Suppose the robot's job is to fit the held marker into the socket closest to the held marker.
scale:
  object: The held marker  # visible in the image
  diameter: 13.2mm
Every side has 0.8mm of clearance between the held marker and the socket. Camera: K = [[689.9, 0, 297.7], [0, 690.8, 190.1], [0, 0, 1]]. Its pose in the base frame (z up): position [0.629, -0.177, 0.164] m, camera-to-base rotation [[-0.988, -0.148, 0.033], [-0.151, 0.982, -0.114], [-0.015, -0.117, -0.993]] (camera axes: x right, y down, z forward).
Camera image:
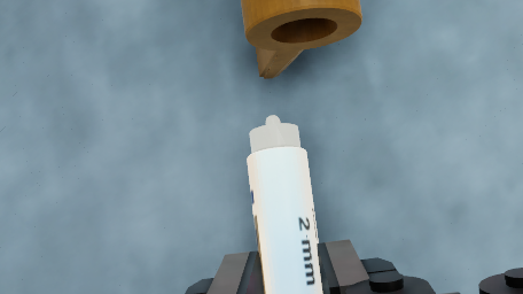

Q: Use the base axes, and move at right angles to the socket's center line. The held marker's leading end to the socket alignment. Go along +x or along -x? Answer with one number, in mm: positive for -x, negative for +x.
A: +9.1
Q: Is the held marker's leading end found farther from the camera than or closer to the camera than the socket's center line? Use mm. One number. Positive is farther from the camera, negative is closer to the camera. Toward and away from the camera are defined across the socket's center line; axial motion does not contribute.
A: +4.4
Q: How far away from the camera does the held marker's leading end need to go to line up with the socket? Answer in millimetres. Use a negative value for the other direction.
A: -4.4
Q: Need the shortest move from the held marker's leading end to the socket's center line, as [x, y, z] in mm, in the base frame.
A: [-9.1, -2.7, 4.5]
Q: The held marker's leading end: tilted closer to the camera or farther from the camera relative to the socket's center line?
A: Farther
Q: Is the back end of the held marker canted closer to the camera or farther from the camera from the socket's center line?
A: Closer
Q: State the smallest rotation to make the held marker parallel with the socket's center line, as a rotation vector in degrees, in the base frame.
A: [-3, -1, 1]
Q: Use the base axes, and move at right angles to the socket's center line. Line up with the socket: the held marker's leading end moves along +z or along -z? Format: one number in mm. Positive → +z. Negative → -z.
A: +4.5
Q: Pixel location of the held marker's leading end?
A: [271, 115]
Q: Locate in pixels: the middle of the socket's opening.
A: [304, 31]
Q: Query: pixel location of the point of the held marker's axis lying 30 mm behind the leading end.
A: [288, 249]
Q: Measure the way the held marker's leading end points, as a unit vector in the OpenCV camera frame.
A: [-0.12, -0.98, 0.18]
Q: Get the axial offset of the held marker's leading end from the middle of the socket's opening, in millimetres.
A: 16.4 mm
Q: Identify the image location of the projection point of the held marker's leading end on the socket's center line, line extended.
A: [314, 104]
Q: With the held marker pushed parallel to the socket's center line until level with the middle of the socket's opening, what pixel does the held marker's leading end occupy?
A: [262, 43]
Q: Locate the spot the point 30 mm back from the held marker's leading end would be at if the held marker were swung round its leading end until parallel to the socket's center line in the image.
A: [290, 250]
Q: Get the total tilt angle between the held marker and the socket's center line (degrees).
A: 3.6 deg
